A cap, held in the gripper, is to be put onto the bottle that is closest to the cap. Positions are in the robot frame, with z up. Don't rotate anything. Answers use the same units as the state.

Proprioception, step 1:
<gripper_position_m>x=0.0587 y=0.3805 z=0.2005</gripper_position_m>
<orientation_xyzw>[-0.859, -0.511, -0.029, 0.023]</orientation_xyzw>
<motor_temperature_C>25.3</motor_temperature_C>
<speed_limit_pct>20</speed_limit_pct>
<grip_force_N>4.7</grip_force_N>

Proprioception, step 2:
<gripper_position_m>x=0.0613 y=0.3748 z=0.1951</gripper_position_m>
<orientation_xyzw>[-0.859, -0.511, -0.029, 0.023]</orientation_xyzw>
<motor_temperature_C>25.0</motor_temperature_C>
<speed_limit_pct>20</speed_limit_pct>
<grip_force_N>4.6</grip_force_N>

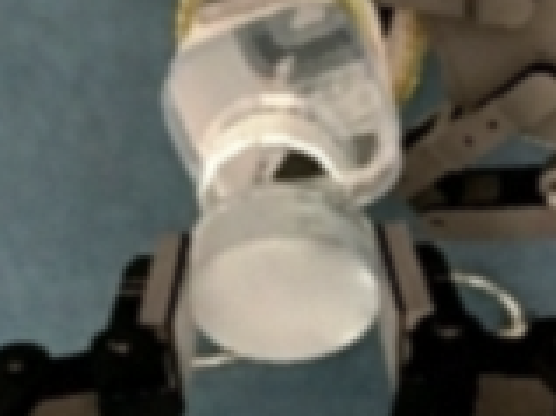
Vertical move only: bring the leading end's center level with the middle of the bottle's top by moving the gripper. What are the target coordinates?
x=0.0613 y=0.3748 z=0.1855
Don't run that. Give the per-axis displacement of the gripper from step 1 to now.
x=0.0026 y=-0.0057 z=-0.0054
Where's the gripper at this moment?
x=0.0613 y=0.3748 z=0.1951
